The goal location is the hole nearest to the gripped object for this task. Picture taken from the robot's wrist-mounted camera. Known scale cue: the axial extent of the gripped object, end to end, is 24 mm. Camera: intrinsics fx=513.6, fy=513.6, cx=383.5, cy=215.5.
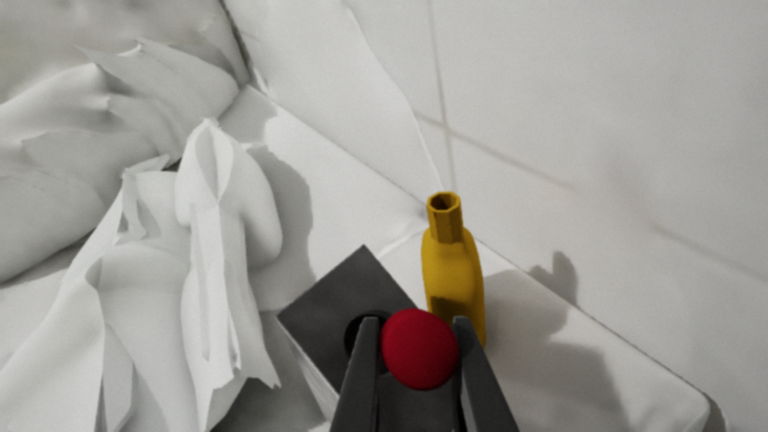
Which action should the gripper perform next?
Tilt the gripped object's back end 5 degrees right and 5 degrees up in the image, pivoting on its leading end. Shift the gripped object 5.3 mm left and 1.7 mm up in the image. Then slide it straight in.
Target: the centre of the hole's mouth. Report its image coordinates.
(376, 343)
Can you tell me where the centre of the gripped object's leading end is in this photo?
(414, 345)
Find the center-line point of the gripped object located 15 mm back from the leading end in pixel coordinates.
(424, 349)
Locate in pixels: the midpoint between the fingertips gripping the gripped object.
(415, 328)
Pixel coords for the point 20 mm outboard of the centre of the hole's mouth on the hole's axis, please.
(387, 340)
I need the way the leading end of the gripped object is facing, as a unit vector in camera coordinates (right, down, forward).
[-0.07, 0.19, 0.98]
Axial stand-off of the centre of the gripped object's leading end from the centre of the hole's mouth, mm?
Hard to tell from nearly end-on: roughly 25 to 41 mm. A side view would help.
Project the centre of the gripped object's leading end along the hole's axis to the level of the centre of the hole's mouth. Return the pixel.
(394, 349)
